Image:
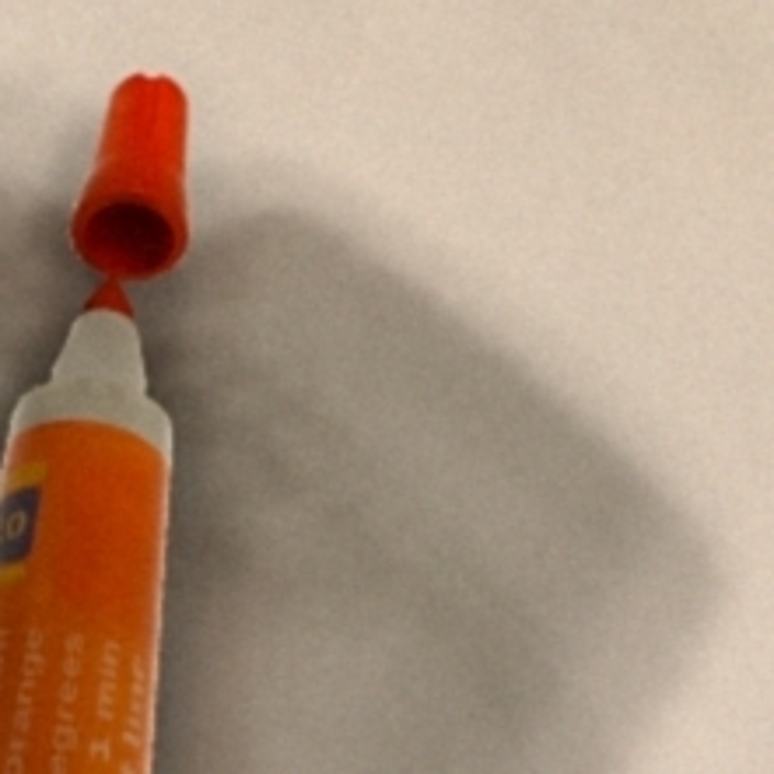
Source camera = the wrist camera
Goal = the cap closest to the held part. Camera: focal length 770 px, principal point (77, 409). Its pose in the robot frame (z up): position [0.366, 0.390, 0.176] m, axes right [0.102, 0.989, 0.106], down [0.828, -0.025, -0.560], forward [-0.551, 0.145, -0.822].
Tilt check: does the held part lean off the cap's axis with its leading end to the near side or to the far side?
far side
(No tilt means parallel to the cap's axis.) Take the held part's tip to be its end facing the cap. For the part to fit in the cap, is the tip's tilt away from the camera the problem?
Yes
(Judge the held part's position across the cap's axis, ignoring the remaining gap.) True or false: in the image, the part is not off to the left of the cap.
False
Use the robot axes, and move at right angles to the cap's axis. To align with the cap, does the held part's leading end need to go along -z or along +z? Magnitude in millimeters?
+z, 1.6 mm
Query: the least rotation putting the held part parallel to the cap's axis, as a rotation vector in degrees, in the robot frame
[0, 2, -1]
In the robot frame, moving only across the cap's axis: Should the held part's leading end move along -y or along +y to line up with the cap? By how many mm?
+y, 1.0 mm
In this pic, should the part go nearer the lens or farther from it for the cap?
Nearer
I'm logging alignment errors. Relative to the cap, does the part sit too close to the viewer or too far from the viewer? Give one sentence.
It sits too far from the viewer.
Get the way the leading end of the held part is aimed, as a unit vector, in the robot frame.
[-0.97, 0.23, -0.03]
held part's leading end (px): (112, 279)
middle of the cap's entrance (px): (128, 239)
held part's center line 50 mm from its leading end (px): (54, 706)
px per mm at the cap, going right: 8.2
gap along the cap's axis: 5.5 mm
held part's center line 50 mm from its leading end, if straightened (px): (43, 709)
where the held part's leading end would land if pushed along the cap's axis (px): (117, 247)
